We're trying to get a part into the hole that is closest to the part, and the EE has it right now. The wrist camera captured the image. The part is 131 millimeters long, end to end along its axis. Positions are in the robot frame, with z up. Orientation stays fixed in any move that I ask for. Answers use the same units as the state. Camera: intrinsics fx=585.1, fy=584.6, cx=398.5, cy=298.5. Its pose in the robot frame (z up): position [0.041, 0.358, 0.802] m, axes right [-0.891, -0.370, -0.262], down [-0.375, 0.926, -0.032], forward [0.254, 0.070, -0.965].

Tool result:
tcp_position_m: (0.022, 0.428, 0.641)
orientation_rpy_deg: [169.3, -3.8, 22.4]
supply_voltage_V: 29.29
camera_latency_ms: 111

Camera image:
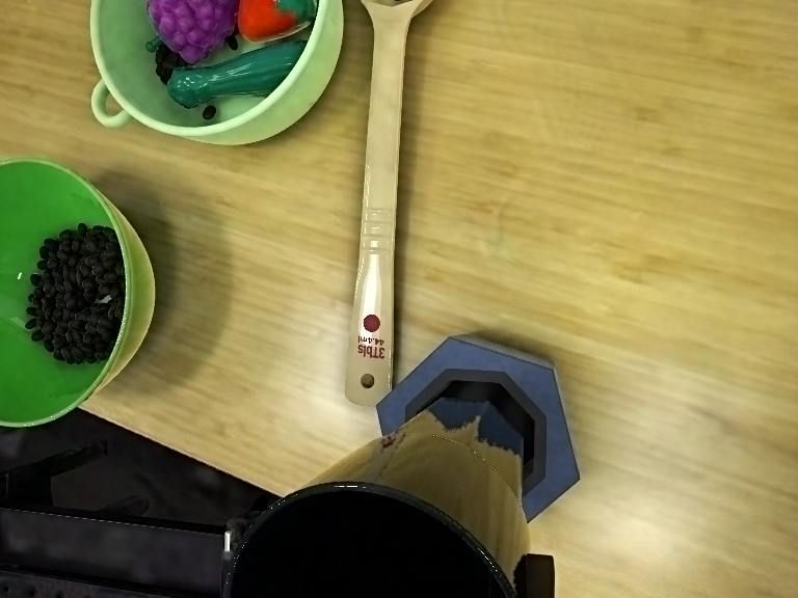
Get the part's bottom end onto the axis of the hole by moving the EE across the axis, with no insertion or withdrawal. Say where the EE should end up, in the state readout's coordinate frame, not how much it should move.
(0.022, 0.428, 0.641)
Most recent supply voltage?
29.29 V
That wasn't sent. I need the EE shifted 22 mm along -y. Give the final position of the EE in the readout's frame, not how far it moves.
(0.022, 0.406, 0.641)
